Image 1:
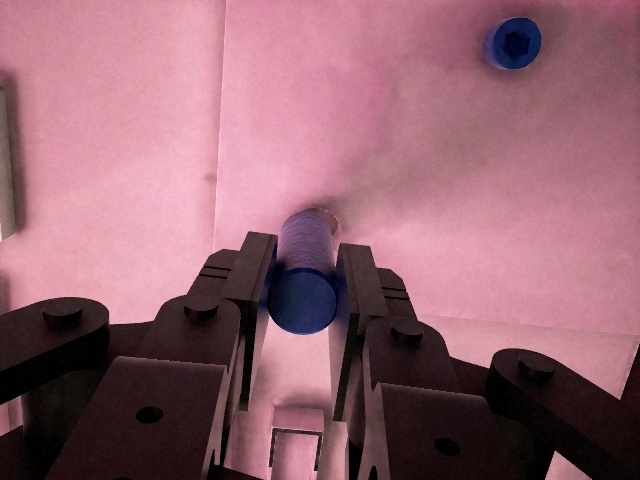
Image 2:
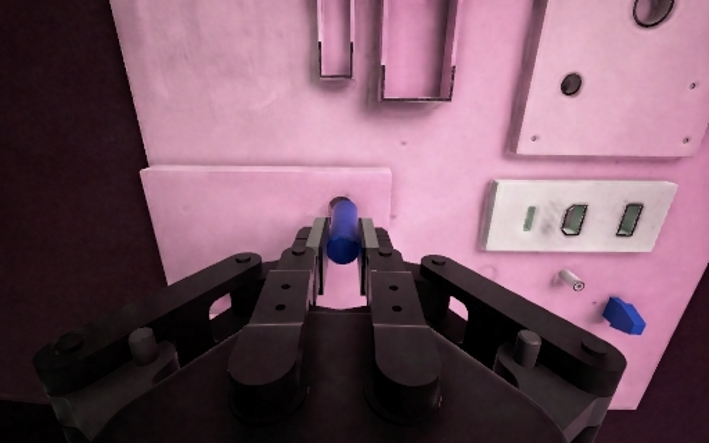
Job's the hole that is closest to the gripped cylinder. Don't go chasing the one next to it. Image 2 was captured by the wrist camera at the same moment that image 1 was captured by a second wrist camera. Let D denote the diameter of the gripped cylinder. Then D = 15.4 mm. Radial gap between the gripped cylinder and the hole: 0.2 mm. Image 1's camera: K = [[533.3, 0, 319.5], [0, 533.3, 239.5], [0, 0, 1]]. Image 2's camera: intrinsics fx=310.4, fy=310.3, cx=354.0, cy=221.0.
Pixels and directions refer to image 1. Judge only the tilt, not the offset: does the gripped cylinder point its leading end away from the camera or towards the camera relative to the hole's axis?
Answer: away

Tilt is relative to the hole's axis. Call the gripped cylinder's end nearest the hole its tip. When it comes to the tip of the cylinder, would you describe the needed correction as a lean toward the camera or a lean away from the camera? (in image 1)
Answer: Toward

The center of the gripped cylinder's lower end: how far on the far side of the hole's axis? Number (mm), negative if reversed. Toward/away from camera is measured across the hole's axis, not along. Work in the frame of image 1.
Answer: -0.4

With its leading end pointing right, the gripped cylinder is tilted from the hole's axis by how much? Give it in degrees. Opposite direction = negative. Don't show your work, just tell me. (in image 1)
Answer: 0

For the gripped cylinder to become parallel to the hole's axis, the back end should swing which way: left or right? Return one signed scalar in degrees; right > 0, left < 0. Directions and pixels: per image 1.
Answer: 0
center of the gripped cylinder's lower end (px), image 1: [305, 236]
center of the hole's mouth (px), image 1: [314, 234]
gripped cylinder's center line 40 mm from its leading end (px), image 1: [303, 287]
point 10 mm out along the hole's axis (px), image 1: [314, 245]
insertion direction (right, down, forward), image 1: [-0.01, -0.33, 0.94]
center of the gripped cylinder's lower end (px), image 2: [345, 211]
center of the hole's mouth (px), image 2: [341, 209]
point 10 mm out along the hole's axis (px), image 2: [340, 214]
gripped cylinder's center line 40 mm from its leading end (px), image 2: [343, 242]
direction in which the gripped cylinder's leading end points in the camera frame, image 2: [0.00, -0.41, 0.91]
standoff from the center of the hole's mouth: 3.7 mm
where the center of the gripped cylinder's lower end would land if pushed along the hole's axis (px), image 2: [345, 209]
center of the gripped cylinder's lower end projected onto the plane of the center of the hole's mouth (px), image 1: [305, 232]
